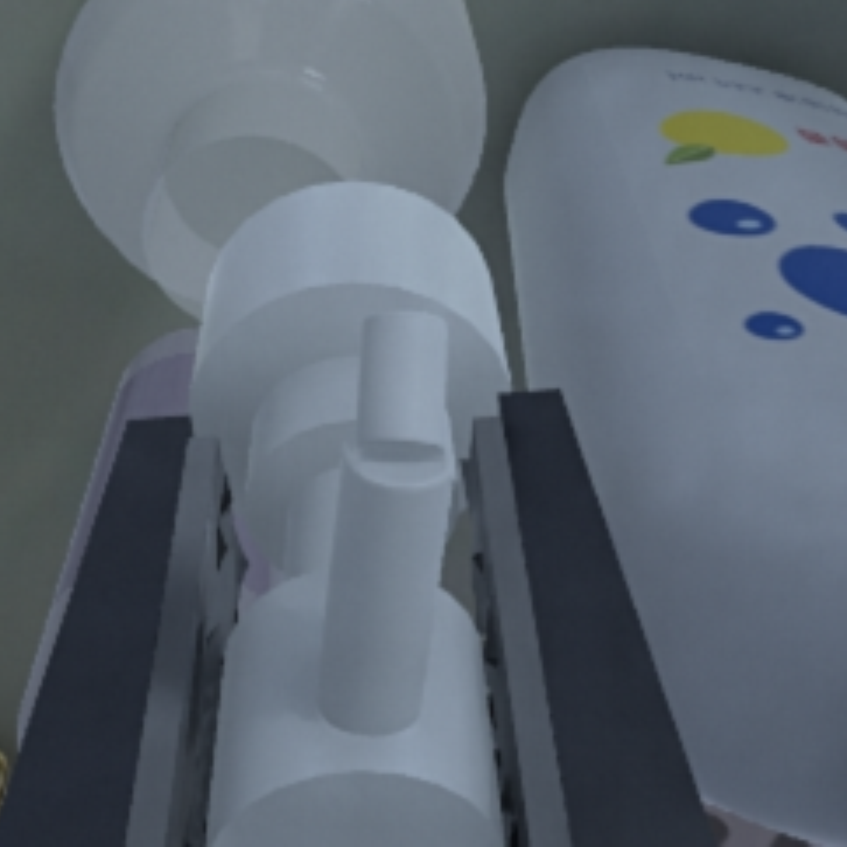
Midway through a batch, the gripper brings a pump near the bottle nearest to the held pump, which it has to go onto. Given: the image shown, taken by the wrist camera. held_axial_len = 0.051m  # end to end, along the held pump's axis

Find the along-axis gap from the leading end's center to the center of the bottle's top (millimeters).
14.7

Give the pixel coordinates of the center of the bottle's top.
(263, 169)

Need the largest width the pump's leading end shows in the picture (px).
286

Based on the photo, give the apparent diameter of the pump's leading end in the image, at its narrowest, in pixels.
247

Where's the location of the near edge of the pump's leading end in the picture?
(363, 176)

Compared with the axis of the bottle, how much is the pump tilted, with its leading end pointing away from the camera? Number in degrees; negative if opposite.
-1

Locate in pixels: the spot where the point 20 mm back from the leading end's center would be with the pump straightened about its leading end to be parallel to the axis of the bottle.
(348, 450)

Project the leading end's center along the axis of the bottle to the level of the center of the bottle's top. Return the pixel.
(351, 225)

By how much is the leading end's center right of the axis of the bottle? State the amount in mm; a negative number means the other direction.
8.9

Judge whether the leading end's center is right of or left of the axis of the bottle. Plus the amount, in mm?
8.9 mm right

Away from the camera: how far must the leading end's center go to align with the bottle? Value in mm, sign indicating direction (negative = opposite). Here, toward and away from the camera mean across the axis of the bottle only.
-5.3

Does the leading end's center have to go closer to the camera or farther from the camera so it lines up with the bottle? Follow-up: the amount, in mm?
5.3 mm closer
